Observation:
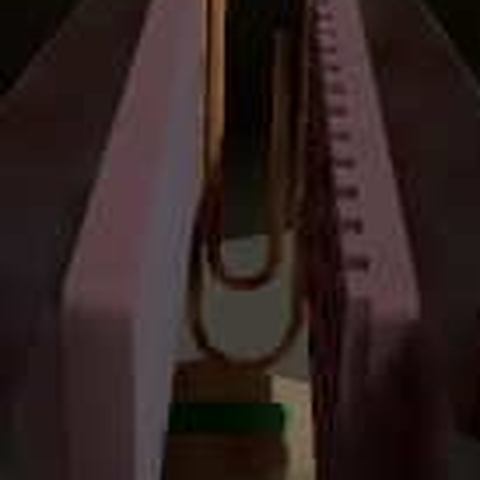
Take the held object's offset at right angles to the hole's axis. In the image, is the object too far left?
No
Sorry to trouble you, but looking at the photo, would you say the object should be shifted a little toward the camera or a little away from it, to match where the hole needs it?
toward
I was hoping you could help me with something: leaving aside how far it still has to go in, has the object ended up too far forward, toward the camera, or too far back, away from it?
back
